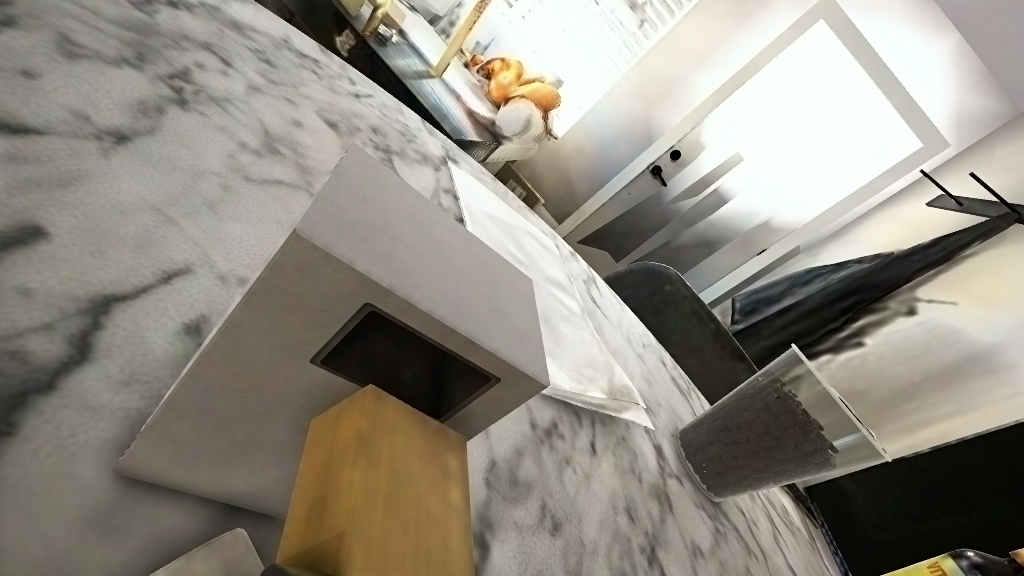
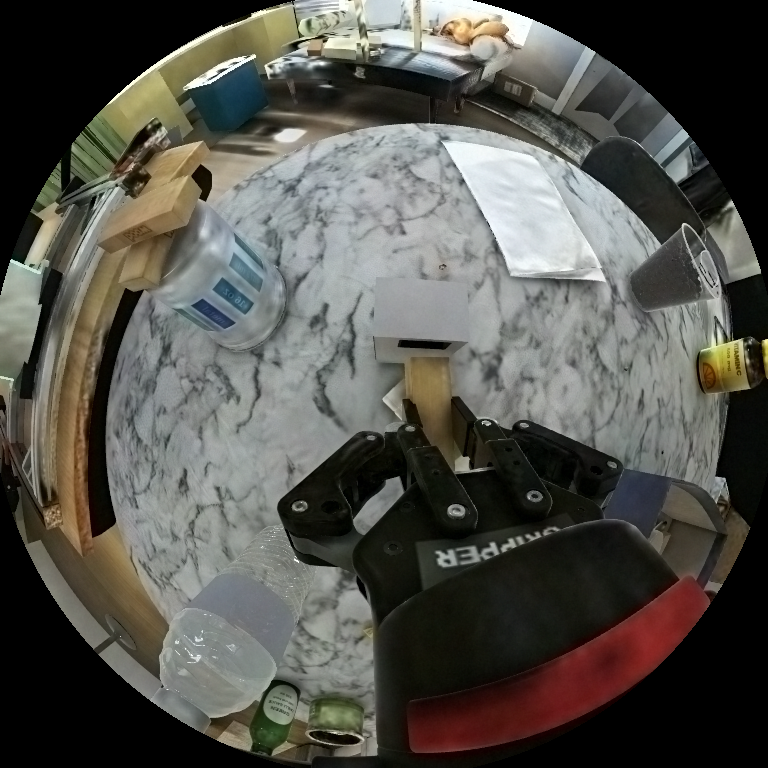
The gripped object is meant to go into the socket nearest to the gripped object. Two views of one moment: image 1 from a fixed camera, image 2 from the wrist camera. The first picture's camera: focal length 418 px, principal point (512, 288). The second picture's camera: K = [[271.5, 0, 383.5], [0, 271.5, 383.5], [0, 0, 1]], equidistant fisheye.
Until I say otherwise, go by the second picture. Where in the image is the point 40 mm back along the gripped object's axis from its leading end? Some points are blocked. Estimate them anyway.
(430, 423)

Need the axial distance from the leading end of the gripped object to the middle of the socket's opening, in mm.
7 mm

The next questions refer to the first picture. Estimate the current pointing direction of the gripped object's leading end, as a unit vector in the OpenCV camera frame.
[-0.14, -0.64, 0.75]

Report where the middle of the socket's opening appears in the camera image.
(409, 371)

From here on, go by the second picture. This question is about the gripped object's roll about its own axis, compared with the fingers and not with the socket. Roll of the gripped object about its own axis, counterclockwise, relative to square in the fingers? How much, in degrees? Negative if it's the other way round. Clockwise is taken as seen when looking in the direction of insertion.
-10

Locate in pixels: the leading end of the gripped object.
(426, 359)

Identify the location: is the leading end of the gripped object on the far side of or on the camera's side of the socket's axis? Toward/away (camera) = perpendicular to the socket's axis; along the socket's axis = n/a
Far side

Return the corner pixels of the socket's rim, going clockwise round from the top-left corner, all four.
(401, 340), (449, 342), (442, 349), (399, 347)

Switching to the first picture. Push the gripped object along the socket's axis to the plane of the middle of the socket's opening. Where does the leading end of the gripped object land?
(399, 396)

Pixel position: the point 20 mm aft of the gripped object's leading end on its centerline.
(384, 547)

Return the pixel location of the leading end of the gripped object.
(394, 428)

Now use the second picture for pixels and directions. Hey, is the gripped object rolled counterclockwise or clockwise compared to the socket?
Clockwise

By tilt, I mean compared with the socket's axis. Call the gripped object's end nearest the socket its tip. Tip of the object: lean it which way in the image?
Right

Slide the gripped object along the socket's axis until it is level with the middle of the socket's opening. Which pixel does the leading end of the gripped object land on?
(426, 347)

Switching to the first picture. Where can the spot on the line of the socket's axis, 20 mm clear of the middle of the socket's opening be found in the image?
(392, 472)

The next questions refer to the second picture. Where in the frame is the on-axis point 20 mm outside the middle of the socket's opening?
(423, 377)

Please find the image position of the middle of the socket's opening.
(423, 344)

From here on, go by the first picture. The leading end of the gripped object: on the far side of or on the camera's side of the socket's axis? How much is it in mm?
Far side, 8 mm

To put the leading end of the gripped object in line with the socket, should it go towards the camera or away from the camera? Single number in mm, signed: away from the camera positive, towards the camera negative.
-8
